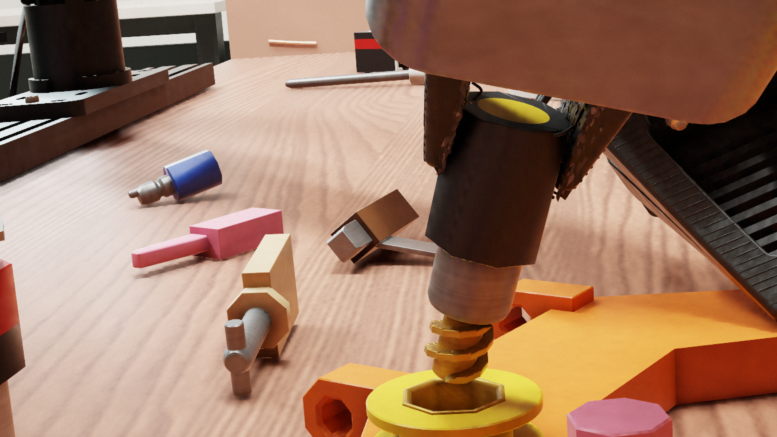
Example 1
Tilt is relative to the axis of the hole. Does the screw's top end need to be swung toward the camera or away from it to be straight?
The top end needs to be swung away from the camera.

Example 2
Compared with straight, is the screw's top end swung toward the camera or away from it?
The top end is swung toward the camera.

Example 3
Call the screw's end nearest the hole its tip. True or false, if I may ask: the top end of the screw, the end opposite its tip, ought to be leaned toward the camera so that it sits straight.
False

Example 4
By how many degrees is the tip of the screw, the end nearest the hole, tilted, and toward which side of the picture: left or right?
15° to the left
